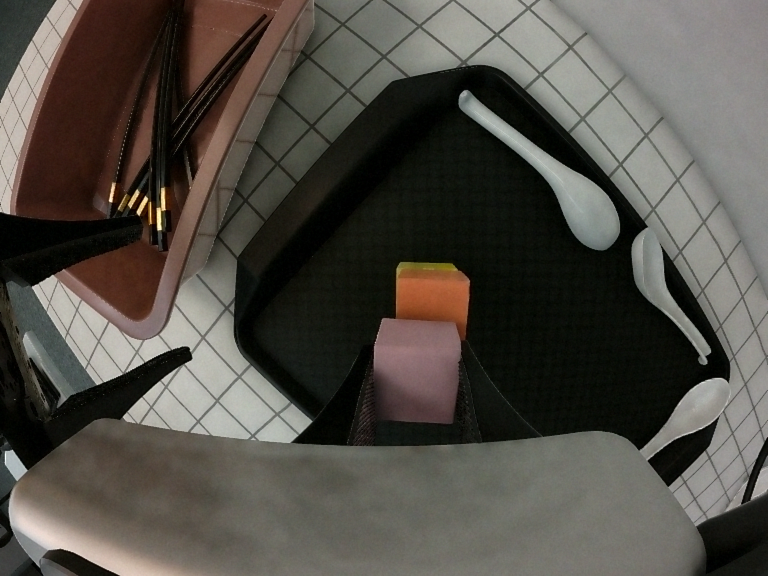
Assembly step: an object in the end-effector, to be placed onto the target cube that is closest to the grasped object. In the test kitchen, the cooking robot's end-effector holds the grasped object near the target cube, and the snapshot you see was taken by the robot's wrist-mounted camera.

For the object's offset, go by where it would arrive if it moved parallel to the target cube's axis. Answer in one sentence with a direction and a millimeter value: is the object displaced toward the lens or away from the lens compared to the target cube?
It is displaced 17.9 mm away from the lens.
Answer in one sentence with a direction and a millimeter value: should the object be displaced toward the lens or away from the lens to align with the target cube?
It should be displaced 17.9 mm toward the lens.
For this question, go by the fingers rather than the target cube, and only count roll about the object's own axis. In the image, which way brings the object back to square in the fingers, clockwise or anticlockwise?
anticlockwise
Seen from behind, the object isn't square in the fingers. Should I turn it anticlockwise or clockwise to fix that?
anticlockwise
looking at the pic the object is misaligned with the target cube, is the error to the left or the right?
to the left
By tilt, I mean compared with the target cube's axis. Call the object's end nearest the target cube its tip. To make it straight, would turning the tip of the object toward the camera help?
No
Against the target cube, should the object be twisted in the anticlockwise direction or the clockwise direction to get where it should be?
anticlockwise
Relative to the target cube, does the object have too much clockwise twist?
Yes.
